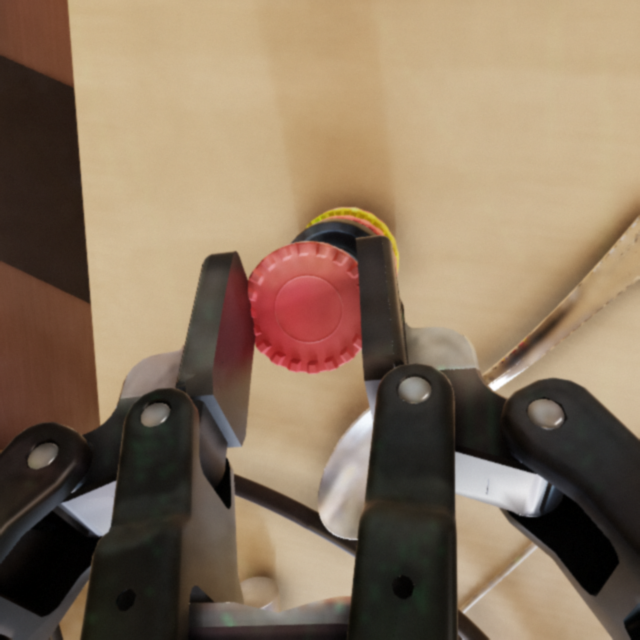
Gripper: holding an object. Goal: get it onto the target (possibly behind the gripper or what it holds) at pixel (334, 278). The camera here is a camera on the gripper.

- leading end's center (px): x=310, y=306
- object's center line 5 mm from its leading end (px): x=307, y=310
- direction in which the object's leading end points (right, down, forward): [0.10, -0.22, 0.97]
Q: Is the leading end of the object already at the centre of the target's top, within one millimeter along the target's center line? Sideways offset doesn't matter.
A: no
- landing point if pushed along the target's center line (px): x=330, y=283
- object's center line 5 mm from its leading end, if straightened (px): x=304, y=312
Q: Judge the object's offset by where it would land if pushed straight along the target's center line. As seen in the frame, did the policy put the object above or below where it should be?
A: Below
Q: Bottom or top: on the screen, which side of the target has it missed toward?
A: bottom
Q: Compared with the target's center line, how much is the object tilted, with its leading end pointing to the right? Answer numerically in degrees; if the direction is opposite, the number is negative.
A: -8.4
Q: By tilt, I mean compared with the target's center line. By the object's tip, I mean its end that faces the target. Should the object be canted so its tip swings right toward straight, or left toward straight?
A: Right
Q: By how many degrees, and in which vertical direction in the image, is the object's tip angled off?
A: 6.5° down
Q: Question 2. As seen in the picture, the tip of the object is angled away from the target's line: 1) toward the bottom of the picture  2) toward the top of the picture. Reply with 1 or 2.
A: 1
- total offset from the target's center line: 0.19 cm
